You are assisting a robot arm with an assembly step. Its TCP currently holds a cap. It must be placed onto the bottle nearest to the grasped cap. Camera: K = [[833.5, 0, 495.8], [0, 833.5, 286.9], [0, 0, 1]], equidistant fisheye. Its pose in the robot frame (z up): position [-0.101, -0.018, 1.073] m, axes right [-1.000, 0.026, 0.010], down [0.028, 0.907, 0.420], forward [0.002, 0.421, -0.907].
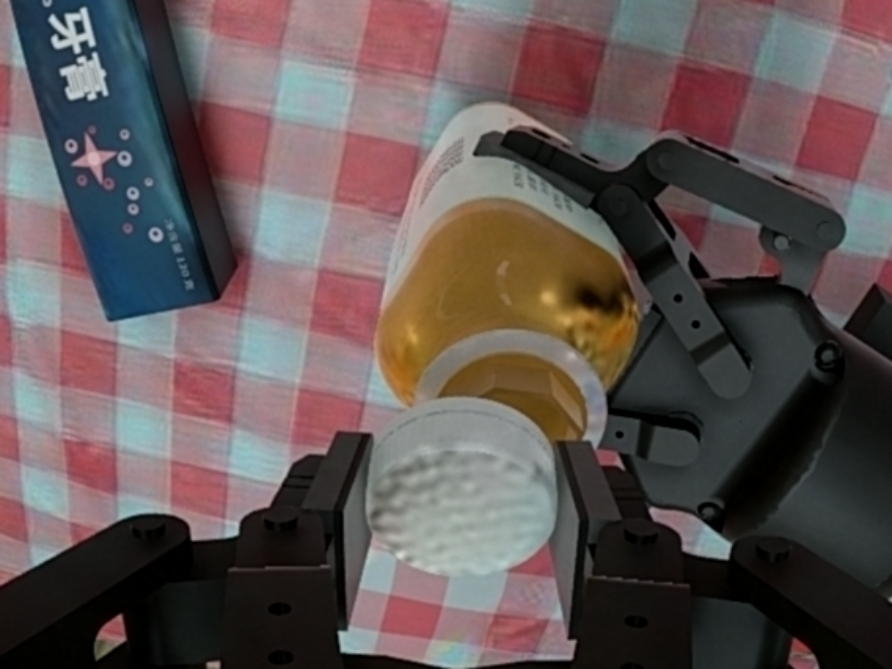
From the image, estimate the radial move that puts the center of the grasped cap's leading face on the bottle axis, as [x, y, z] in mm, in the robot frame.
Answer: [-9.6, 2.4, 0.0]
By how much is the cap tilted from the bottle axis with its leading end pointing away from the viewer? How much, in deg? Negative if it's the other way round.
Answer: -5.1
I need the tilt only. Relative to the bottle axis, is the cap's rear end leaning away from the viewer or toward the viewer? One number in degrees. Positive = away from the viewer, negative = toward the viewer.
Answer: +5.1
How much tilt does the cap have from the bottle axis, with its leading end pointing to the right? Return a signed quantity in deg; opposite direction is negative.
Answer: +0.1
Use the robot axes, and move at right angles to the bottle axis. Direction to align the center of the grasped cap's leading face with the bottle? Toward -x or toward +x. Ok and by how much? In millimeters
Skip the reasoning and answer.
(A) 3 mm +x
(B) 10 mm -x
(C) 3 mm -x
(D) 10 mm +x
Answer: B
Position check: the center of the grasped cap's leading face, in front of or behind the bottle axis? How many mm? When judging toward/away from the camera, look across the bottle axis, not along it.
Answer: In front, 2 mm
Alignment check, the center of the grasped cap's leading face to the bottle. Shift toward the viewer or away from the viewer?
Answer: Away
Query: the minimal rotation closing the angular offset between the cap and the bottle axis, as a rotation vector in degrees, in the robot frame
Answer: [5, 0, 0]
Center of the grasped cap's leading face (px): x=462, y=468
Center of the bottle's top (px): x=511, y=448
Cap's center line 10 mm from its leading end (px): x=461, y=505
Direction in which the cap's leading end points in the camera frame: [-0.01, -0.50, 0.87]
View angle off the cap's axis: 42.5°
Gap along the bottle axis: 10 mm
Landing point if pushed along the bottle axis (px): x=463, y=440
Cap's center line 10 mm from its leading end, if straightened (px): x=461, y=501
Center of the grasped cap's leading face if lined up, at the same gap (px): x=512, y=477
